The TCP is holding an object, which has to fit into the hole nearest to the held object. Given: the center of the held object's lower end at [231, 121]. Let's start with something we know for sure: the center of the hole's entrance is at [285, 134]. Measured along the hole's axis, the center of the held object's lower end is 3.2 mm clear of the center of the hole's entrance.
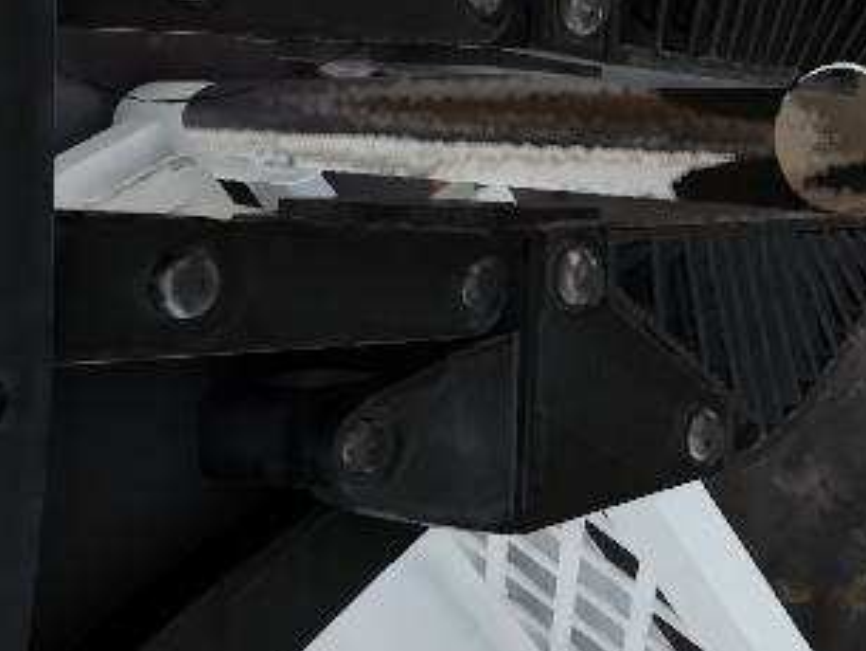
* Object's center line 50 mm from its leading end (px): [308, 124]
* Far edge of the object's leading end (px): [278, 124]
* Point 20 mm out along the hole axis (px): [336, 136]
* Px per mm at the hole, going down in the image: 5.0
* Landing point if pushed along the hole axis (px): [223, 121]
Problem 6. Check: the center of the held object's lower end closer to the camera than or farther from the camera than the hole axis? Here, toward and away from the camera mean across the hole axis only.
Closer
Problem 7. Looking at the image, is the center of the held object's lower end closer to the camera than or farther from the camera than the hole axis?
Closer
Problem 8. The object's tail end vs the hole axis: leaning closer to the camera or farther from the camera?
Closer
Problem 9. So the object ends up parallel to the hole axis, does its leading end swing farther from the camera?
No
